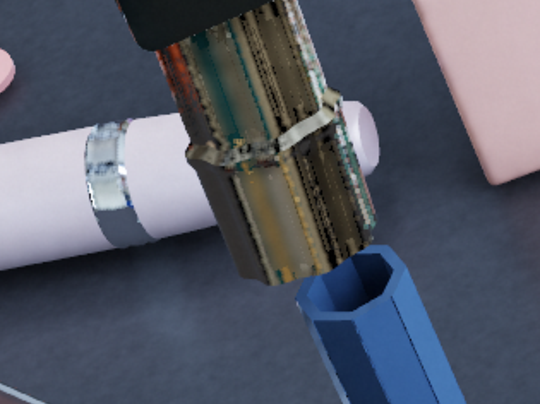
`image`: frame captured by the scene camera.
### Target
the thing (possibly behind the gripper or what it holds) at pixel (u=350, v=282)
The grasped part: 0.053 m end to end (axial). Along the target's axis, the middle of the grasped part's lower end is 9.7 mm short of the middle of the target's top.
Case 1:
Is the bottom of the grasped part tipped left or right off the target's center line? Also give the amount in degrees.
left, 3.6°
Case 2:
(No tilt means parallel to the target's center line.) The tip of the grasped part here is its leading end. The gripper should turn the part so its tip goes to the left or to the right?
So the tip goes to the right.
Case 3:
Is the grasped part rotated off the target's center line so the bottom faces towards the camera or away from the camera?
towards
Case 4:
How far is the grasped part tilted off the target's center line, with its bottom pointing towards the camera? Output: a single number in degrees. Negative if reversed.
12.3
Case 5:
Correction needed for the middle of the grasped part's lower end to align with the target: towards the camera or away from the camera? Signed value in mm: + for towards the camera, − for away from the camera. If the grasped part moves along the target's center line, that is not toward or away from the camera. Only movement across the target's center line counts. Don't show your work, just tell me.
-3.5
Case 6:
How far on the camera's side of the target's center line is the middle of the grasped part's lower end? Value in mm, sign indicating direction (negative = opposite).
3.5
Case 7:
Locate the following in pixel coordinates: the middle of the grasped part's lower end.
(308, 246)
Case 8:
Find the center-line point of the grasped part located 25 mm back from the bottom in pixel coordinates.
(236, 52)
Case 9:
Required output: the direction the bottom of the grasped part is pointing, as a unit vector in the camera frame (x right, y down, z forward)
[0.30, 0.85, 0.42]
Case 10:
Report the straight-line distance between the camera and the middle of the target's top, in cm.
53.6 cm
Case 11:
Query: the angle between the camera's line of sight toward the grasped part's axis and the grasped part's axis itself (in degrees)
66.0°
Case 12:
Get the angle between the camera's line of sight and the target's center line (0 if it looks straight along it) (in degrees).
53.0°
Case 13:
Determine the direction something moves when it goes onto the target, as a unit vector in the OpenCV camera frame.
[0.31, 0.73, 0.61]
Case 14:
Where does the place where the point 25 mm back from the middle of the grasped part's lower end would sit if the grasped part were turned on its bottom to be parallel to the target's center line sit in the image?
(232, 79)
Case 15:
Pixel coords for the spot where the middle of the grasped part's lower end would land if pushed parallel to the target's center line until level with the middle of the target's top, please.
(336, 309)
